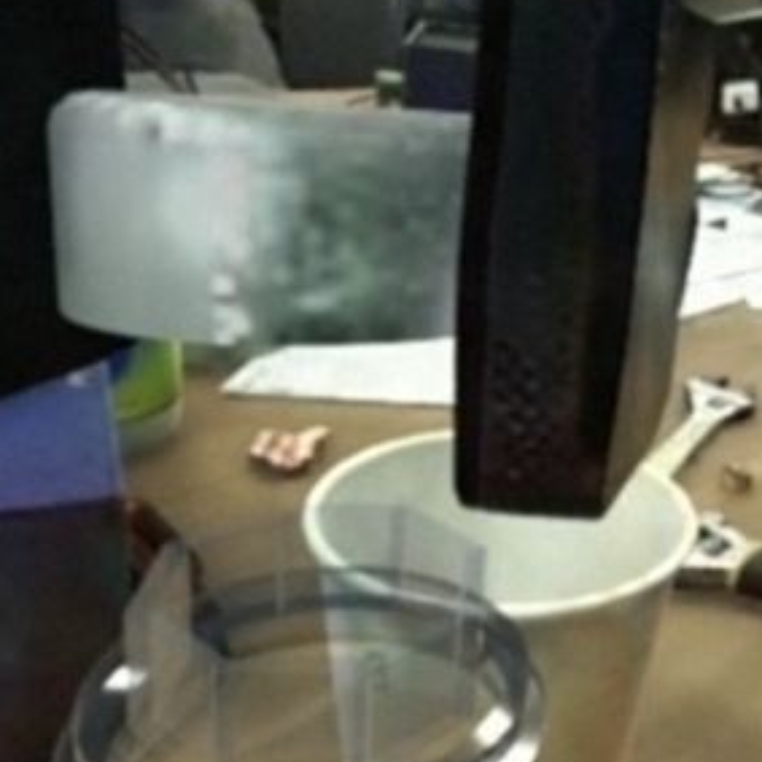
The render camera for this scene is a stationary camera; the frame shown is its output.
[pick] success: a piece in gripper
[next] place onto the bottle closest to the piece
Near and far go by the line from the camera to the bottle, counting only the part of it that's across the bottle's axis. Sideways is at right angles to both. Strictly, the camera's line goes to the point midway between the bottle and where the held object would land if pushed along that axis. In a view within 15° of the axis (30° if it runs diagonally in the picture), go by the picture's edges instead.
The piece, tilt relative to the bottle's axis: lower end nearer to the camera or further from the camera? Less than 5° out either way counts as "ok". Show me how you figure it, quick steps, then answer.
If it were straight, the piece would be seen about 71° from end-on
It's seen about 80° from end-on
Its top leans 80 - 71 = 9° further from the camera, so its lower end points nearer to the camera
So: nearer
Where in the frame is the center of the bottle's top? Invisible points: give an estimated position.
(320, 577)
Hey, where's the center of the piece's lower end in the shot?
(320, 302)
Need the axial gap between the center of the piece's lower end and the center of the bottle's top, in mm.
18.4
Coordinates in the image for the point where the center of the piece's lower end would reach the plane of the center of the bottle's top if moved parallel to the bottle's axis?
(315, 577)
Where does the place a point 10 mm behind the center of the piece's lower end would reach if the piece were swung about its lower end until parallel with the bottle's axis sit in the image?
(322, 133)
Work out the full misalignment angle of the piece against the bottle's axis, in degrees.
9
